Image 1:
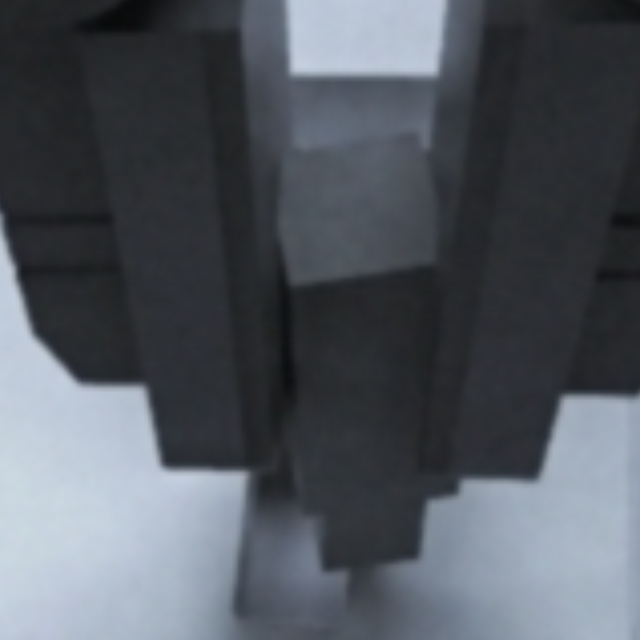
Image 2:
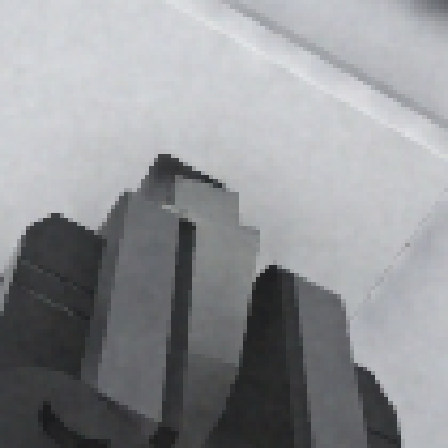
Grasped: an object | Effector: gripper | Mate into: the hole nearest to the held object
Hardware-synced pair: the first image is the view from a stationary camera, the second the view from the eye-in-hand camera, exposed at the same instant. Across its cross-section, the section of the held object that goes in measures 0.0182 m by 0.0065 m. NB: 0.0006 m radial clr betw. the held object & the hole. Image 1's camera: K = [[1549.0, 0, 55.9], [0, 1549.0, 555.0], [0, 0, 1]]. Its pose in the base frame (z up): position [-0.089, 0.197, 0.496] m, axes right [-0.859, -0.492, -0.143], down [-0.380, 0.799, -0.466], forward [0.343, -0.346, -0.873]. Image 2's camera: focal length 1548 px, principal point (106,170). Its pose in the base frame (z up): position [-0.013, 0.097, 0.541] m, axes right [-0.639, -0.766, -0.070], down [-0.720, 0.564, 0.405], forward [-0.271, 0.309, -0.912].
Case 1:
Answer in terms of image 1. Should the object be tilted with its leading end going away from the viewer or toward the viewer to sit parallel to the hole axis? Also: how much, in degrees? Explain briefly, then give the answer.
Leading end at (347,451)
20 mm back along its center line: (353,269)
If it were straight, that would be at (354,272)
The difference has a component of 2.5 px away from the viewer
At about 13.72 px/mm, that's 2.5 / 13.72 = 0.2 mm
Its rear end leans asin(0.2 / 20) = 1° that way, so its leading end points toward the viewer
Answer: Away, 1°
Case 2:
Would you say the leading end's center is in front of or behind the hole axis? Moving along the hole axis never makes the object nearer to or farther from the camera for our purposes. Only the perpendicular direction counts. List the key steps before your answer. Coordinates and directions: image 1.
Image 1: leading end at (347,451), hole at (299,499)
Image 2: leading end at (180,263), hole at (145,244)
Let g be the gap along the axis, d the offset away from image 1's camera, and s the offset to the right in image 1
s ≈ 3.3 mm
In image 1 it looks 3.3 mm out along the axis: 0.5 g + 0.87 d - 0.03 s = 3.3
In image 2 it looks 1.5 mm out along the axis: 0.45 g - 0.83 d + 0.32 s = 1.5
Solving: g = 4.0 mm, d = 1.6 mm
Answer: Behind
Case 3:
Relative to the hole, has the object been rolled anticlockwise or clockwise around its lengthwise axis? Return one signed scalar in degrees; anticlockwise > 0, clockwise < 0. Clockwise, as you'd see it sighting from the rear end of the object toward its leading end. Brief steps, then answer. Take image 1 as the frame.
Across its leading end, its midline runs from (300,458) to (394,445)
Matched to the hole, that would run from (300,449) to (395,454)
So it's rolled about 14° anticlockwise
Answer: +14
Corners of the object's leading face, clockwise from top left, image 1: (281,353), (370,340), (420,559), (322,572)
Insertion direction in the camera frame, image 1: [0.14, 0.47, 0.87]
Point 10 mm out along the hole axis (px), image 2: (141,291)
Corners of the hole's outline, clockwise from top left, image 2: (161,151), (227,188), (131,332), (67,299)
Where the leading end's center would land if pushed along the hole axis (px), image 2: (181,245)
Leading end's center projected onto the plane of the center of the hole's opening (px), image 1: (346,480)
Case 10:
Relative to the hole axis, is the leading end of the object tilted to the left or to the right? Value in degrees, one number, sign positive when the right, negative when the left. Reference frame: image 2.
0
